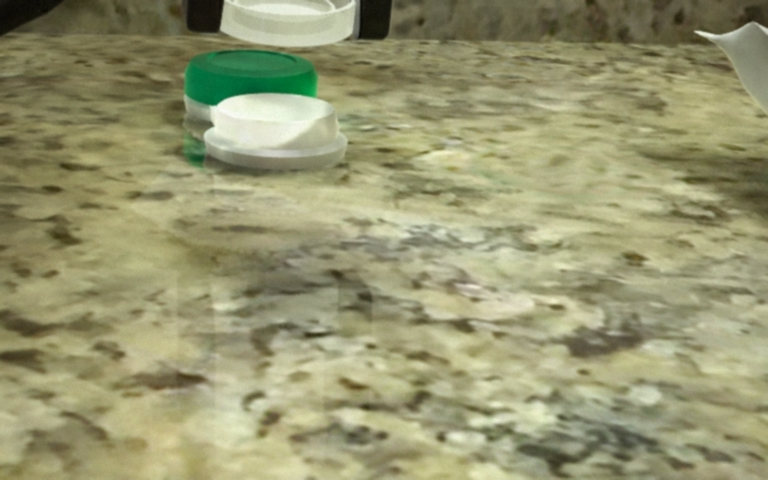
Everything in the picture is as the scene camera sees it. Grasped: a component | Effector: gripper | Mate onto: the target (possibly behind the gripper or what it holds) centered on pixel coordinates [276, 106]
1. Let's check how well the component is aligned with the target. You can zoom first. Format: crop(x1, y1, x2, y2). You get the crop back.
crop(130, 0, 370, 240)
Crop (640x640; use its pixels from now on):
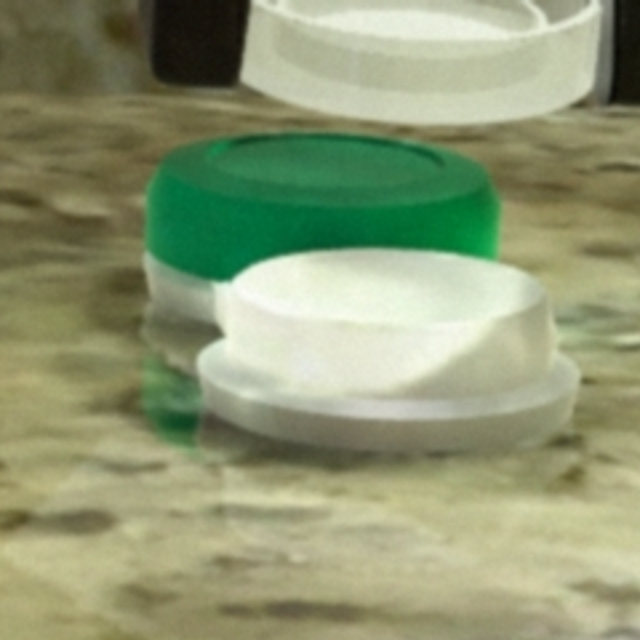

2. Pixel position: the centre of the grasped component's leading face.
[409, 62]

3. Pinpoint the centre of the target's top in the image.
[391, 284]

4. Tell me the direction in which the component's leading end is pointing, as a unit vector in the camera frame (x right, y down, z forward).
[-0.09, 0.90, 0.44]

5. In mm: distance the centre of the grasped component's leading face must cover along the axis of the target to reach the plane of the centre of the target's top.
19.3 mm

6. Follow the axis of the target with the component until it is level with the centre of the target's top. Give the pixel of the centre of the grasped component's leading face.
[399, 289]

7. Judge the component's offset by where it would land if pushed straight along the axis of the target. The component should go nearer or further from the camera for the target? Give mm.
Further, 1.6 mm.

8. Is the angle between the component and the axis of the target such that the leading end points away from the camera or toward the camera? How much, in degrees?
6° away

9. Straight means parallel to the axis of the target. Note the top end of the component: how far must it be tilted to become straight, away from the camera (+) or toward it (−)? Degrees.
6°
